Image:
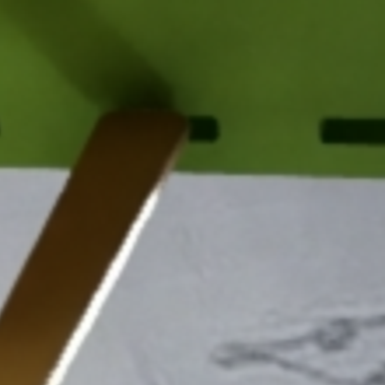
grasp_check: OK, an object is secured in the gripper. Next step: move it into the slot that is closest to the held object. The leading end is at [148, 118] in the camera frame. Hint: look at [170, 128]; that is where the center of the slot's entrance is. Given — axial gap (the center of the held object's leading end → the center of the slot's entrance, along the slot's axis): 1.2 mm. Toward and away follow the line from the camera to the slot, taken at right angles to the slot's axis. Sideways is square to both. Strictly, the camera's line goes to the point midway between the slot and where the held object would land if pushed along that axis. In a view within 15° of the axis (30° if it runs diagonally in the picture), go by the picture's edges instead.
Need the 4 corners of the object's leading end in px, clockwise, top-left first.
[106, 106], [190, 109], [191, 130], [108, 127]

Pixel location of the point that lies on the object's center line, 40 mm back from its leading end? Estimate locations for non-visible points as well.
[53, 299]

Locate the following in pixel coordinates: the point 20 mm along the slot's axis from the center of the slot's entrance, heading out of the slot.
[130, 204]

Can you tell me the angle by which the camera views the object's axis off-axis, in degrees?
30.3°

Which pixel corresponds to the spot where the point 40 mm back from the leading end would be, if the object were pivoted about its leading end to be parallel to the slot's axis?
[49, 290]

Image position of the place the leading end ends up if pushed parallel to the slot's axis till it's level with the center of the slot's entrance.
[150, 114]

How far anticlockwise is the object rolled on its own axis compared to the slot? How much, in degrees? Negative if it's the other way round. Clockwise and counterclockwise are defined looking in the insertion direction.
-2.0

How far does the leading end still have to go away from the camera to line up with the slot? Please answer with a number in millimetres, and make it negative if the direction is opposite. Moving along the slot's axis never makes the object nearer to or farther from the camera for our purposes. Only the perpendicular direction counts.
0

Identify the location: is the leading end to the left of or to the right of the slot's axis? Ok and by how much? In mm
left, 3 mm

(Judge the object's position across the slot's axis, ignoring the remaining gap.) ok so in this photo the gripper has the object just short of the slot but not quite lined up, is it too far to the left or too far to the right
too far to the left

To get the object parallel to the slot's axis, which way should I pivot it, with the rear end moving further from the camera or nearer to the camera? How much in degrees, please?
nearer, 1.2°

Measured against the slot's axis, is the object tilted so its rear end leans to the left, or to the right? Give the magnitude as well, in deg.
right, 1.2°
